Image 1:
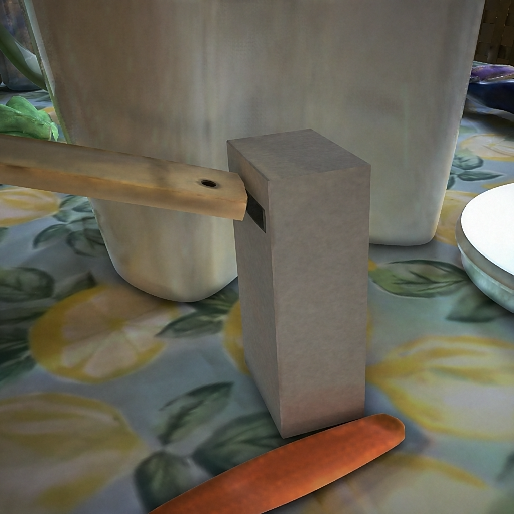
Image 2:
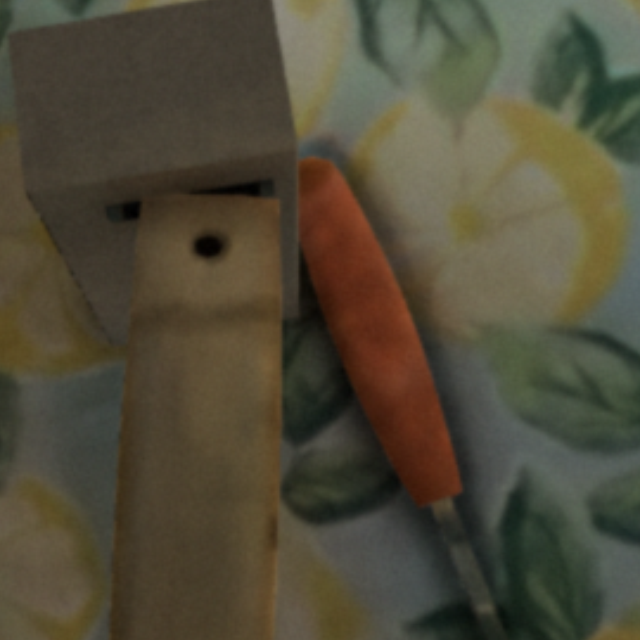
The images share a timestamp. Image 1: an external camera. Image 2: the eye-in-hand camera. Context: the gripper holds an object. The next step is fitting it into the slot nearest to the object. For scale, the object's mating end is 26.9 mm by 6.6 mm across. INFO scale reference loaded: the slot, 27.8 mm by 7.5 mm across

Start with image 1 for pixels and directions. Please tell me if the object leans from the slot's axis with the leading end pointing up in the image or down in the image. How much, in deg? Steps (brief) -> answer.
Leading end at (244, 197)
50 mm back along its center line: (89, 171)
If it were straight, that would be at (90, 222)
The difference has a component of 50.8 px up in the image
At about 3.25 px/mm, that's 50.8 / 3.25 = 15.6 mm
Its rear end leans asin(15.6 / 50) = 18° that way, so its leading end points down in the image
Answer: down, 18°
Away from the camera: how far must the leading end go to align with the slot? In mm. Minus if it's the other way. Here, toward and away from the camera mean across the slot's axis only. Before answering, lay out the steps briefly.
Image 1: leading end at (244, 197), slot at (251, 206)
Image 2: leading end at (208, 202), slot at (190, 202)
Let g be the gap along the axis, d the offset away from image 1's camera, and s the offset downward in image 1
s ≈ -3.2 mm
In image 1 it looks 1.5 mm out along the axis: 0.97 g + 0.24 d = 1.5
In image 2 it looks 3.4 mm across the axis (right is positive): -0.92 d + 0.4 s = 3.4
Solving: g = 2.8 mm, d = -5.1 mm
Answer: 5.1
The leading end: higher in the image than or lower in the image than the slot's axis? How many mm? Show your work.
Leading end at (244, 197), slot at (251, 206)
Gap along the axis ≈ 2.8 mm
Pushed straight in, it lands at (253, 196)
Its miss has a component of 9.7 px up in the image
Scale that way ≈ 2.99 px/mm
Offset = 9.7 / 2.99 = 3.2 mm
Answer: higher, 3.2 mm
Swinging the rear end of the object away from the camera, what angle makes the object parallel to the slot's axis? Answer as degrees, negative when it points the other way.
-2
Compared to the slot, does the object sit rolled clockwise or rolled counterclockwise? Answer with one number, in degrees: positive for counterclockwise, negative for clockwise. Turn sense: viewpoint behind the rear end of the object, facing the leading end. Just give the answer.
-5
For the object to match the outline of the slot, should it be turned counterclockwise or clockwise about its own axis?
counterclockwise
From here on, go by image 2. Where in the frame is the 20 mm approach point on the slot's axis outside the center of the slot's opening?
(204, 297)
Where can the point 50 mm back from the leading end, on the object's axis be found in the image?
(200, 432)
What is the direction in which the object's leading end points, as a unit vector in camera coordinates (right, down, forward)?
[0.03, -0.86, 0.51]
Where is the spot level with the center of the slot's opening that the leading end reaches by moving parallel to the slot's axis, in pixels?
(206, 188)
